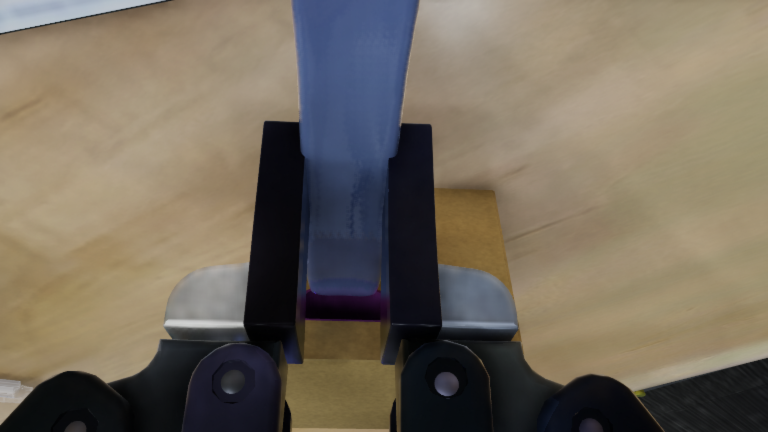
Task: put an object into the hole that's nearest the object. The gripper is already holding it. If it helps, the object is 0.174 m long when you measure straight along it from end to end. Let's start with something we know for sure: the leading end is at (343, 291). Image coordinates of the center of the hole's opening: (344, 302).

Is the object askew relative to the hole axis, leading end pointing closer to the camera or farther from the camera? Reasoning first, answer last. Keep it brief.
If it were straight, the object would be seen about 34° from end-on
It's seen about 21° from end-on
Its rear end leans 34 - 21 = 13° closer to the camera, so its leading end points farther from the camera
Answer: Farther
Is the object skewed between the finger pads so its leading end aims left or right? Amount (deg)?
1° left
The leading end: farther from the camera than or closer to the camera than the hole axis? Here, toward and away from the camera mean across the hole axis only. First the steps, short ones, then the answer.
Leading end at (343, 291), hole at (344, 302)
Gap along the axis ≈ 2.6 mm
Pushed straight in, it lands at (343, 297)
Its miss has a component of 4.8 px farther from the camera
Scale that way ≈ 3.12 px/mm
Offset = 4.8 / 3.12 = 1.5 mm
Answer: Farther
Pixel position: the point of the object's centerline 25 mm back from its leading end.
(344, 253)
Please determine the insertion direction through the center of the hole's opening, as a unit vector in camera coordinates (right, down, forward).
[-0.07, 0.66, 0.75]
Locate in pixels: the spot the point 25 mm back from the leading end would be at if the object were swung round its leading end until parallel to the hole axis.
(345, 232)
